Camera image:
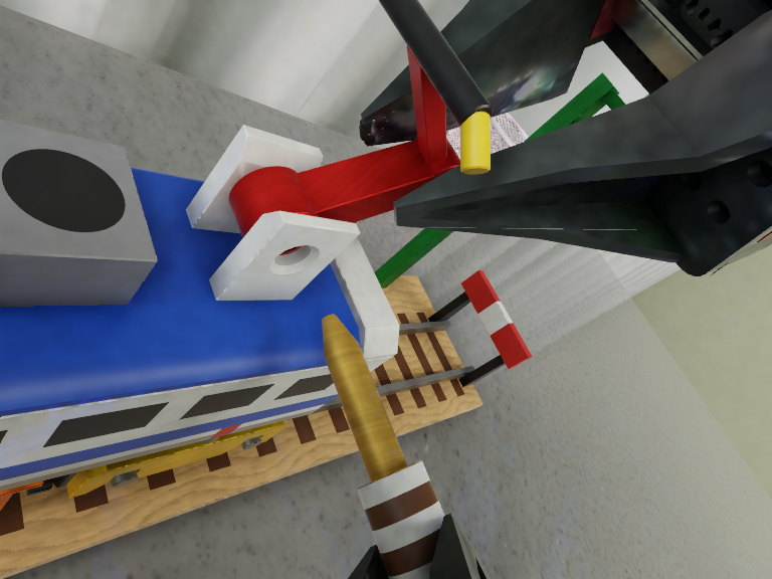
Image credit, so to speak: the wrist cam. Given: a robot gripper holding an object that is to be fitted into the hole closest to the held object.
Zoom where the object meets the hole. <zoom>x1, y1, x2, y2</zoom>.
<zoom>200, 210, 430, 440</zoom>
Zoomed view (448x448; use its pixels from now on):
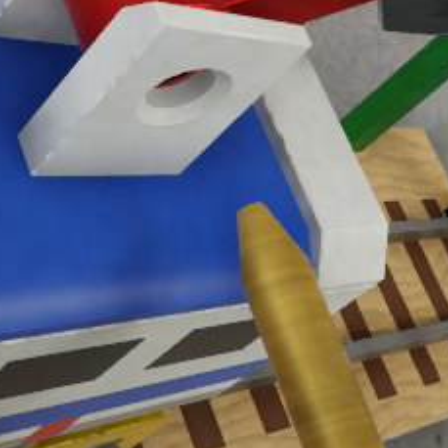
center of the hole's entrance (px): (185, 96)
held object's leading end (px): (250, 209)
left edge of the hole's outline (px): (143, 112)
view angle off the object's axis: 70.5°
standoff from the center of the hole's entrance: 14.4 mm
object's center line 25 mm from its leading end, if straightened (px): (333, 415)
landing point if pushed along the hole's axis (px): (208, 104)
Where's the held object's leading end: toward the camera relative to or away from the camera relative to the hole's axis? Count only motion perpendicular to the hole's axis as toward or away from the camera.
away
